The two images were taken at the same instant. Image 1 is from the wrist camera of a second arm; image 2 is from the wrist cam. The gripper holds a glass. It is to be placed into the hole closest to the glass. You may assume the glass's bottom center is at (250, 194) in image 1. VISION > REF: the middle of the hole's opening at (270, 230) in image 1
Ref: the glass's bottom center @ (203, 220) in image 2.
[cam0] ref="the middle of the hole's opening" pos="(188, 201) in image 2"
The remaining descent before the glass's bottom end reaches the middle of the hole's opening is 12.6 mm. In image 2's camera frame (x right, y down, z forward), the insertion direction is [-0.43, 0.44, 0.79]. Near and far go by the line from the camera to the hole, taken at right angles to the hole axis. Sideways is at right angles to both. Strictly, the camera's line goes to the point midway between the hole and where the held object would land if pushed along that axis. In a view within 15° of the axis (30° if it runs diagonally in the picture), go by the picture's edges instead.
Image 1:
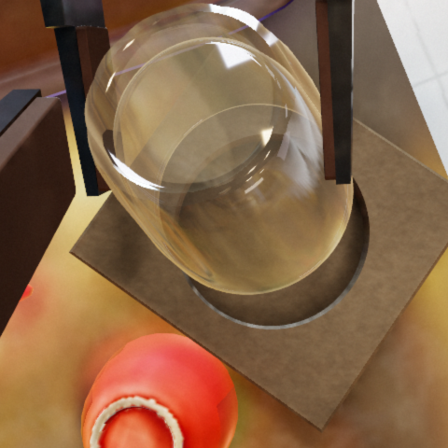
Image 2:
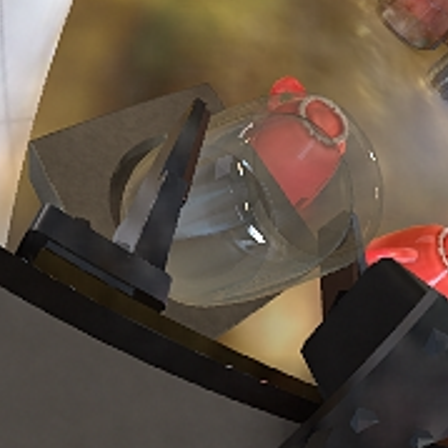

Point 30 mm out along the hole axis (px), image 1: (273, 224)
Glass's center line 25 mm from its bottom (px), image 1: (235, 172)
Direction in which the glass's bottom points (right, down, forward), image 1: [0.22, 0.25, 0.94]
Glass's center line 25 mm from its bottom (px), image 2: (230, 209)
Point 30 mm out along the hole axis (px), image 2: (210, 170)
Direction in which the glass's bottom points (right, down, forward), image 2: [-0.54, 0.21, 0.82]
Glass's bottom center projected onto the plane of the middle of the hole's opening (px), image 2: (194, 231)
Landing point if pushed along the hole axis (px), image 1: (250, 197)
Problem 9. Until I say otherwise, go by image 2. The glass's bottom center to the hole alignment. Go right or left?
Left
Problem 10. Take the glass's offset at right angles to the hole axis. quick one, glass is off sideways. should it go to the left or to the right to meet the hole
to the left
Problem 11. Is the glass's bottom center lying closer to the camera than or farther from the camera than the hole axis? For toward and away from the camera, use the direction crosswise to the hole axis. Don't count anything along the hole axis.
Closer
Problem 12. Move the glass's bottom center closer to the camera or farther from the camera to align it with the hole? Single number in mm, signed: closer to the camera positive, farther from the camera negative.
-10.6
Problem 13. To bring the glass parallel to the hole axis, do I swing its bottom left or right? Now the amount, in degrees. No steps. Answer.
12.7° right
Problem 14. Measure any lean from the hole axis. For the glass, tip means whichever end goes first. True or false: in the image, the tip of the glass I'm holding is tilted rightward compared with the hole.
False
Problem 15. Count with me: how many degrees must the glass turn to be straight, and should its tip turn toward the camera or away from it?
7.6 degrees, toward the camera.
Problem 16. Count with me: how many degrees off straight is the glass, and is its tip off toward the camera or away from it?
7.6 degrees, away from the camera.
